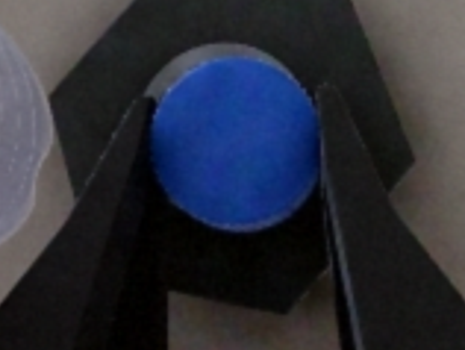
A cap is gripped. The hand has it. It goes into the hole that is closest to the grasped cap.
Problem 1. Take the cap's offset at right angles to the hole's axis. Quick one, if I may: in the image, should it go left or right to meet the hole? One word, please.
left
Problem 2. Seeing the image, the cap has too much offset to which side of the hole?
The right
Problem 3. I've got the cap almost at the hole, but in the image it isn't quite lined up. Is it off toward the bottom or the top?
bottom
